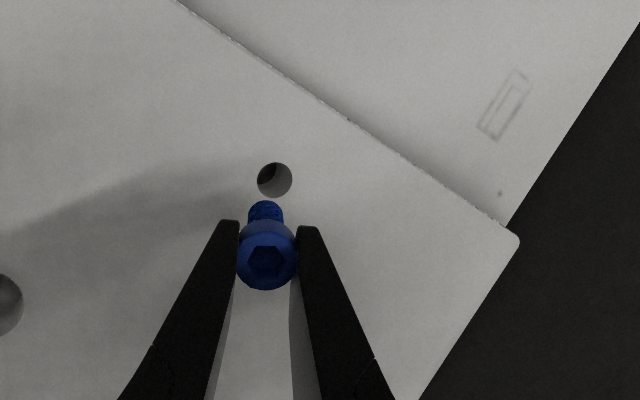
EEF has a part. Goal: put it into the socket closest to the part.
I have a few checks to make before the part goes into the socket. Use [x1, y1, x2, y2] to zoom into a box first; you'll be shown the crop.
[180, 110, 370, 300]
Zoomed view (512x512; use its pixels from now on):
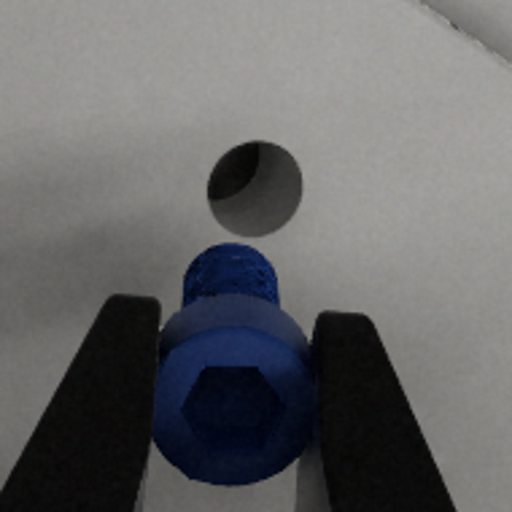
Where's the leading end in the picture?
(230, 285)
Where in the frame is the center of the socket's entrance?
(255, 189)
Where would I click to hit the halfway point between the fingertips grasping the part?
(218, 338)
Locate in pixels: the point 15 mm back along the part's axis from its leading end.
(231, 345)
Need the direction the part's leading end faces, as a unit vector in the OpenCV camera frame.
[-0.07, -0.30, 0.95]
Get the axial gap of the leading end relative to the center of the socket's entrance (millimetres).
9.9
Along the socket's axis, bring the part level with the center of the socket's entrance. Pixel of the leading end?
(201, 256)
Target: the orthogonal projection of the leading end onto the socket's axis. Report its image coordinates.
(287, 215)
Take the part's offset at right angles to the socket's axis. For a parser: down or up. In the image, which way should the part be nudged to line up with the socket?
up
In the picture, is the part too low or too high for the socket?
It's too low in the picture.
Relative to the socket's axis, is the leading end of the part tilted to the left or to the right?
Right
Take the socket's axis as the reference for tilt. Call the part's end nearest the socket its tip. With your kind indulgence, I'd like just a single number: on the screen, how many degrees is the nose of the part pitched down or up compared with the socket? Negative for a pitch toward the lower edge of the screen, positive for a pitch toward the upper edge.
+2°
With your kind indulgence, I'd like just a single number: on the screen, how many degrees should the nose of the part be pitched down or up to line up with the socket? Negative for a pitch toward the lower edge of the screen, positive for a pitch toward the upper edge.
-2°
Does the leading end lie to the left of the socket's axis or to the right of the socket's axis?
Left
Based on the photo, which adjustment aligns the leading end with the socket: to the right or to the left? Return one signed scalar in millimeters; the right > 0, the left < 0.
+5.3
